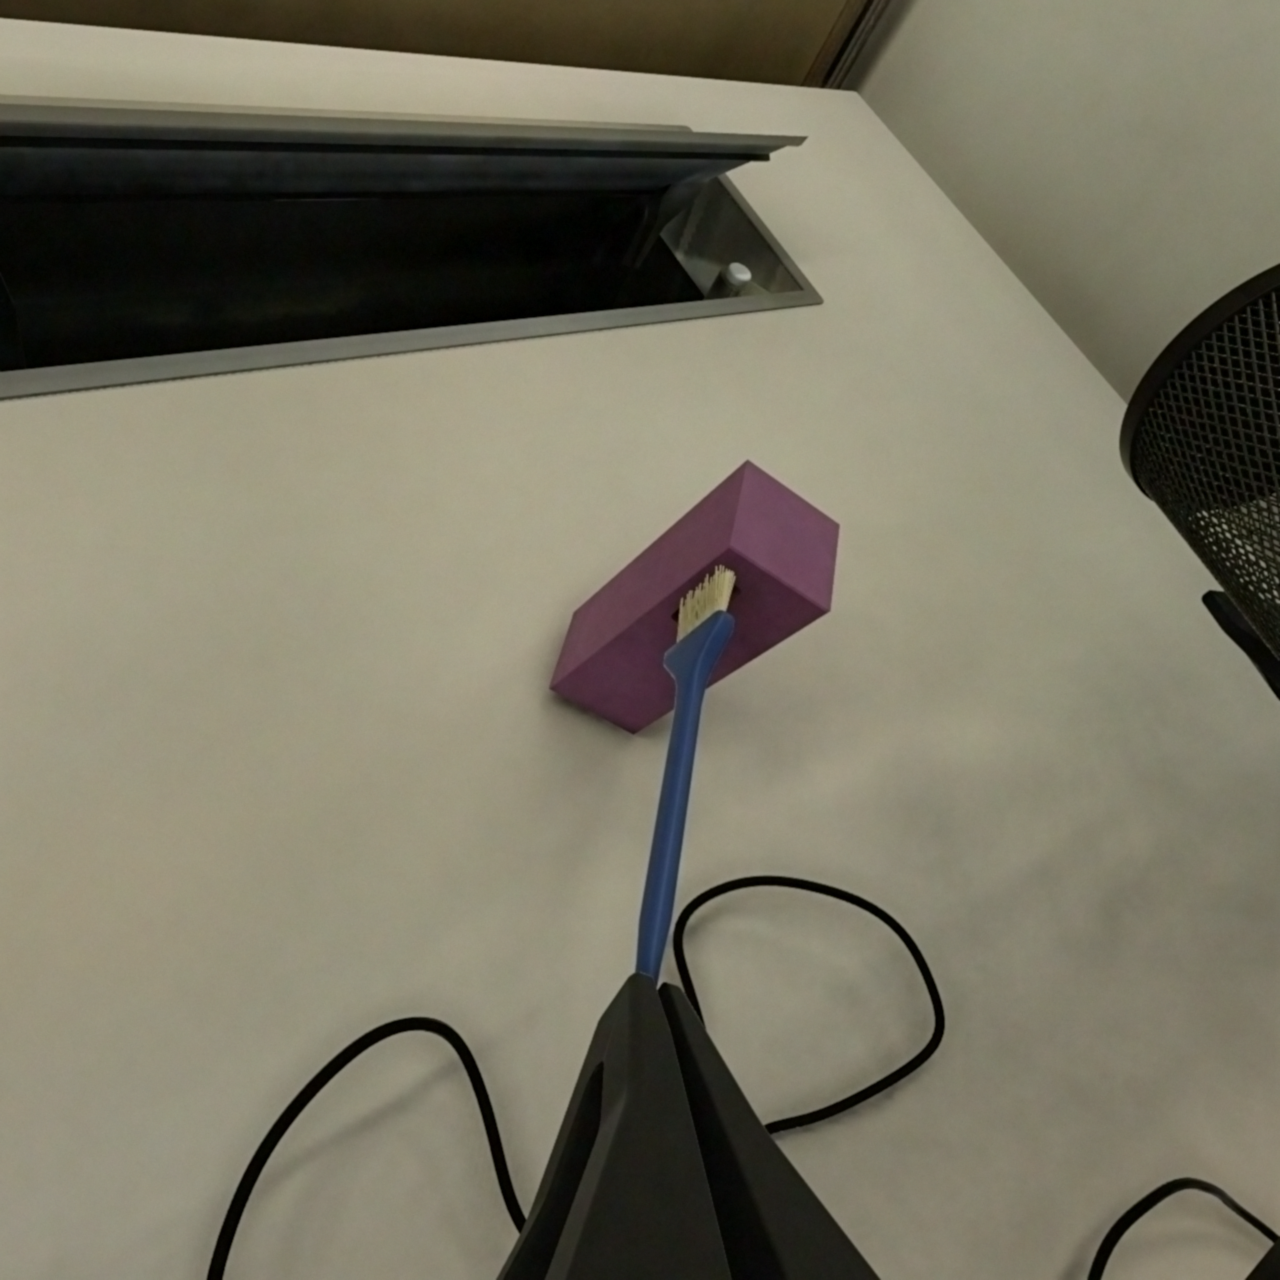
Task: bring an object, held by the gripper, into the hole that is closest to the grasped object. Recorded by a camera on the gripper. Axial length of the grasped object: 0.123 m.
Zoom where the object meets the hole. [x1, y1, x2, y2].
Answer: [470, 390, 980, 900]
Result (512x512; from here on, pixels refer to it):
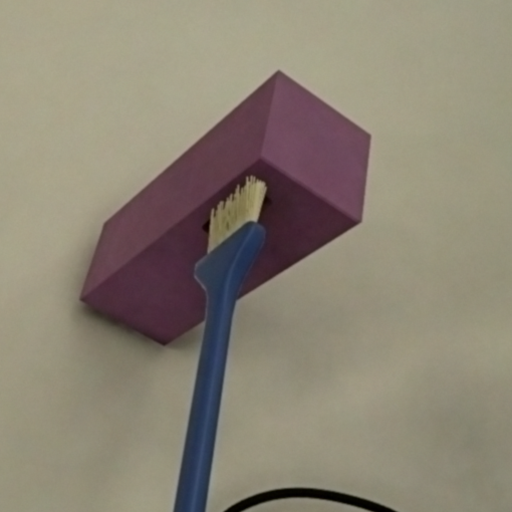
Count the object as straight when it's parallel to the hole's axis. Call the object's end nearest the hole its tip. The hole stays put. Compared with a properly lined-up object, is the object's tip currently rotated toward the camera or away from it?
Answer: The tip is rotated 6.6° away from the camera.
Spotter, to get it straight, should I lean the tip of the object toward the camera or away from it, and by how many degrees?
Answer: Toward the camera, 6.6°
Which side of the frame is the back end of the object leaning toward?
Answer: Right
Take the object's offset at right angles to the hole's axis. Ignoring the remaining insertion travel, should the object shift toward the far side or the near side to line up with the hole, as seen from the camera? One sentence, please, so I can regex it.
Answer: It should shift toward the far side.
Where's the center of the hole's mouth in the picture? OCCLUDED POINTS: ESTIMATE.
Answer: (236, 215)
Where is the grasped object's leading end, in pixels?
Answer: (237, 198)
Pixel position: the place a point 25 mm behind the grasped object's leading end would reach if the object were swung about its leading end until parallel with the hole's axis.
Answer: (219, 280)
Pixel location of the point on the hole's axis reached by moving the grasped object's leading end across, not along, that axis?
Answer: (231, 237)
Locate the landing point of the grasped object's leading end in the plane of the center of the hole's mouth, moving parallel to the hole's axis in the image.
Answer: (242, 175)
